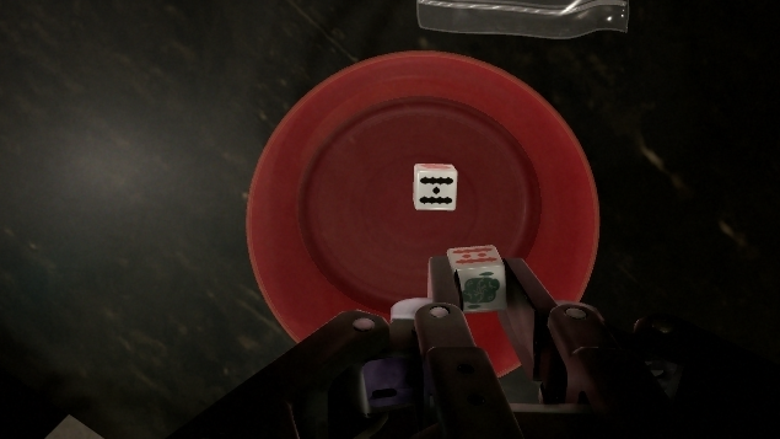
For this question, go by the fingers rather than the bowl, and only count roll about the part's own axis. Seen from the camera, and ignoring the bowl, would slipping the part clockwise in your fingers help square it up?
Yes
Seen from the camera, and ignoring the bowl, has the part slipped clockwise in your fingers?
No
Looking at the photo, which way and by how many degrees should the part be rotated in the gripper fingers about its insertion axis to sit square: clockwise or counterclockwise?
clockwise, 8.0°
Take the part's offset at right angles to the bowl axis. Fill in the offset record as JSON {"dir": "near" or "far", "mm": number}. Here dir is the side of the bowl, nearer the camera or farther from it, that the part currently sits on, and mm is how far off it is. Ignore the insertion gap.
{"dir": "far", "mm": 14.1}
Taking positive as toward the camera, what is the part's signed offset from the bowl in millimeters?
-14.1 mm
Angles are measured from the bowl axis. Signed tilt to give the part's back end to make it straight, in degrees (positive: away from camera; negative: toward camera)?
-5.2°
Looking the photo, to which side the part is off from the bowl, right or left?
Right
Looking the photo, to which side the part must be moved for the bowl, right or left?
Left
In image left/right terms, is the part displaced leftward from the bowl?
No
